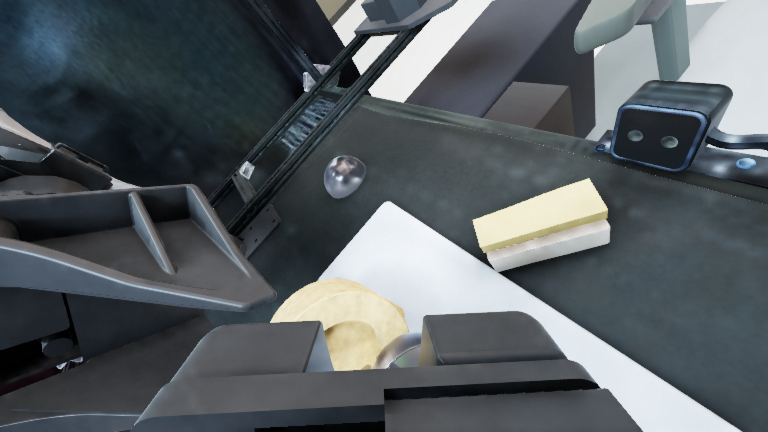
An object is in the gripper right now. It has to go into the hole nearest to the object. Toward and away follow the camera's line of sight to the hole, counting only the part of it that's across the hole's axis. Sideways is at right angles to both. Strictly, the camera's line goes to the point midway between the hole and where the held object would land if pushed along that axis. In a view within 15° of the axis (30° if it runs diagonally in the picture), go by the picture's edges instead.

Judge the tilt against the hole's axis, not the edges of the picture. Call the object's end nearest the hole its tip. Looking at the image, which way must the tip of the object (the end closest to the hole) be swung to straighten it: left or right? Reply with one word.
left

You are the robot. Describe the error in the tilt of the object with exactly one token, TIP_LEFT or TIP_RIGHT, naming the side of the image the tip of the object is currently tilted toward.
TIP_RIGHT

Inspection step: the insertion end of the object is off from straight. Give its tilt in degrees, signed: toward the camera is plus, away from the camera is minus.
8°

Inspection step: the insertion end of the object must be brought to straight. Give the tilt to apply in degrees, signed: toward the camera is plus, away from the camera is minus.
-8°

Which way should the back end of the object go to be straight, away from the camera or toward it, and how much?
Toward the camera, 8 degrees.

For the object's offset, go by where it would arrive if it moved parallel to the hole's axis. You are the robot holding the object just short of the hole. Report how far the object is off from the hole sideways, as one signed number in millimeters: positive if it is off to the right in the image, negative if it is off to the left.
+28 mm

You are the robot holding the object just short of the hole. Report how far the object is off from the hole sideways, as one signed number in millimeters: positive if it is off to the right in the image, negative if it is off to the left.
+28 mm

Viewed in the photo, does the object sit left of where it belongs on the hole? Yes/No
No
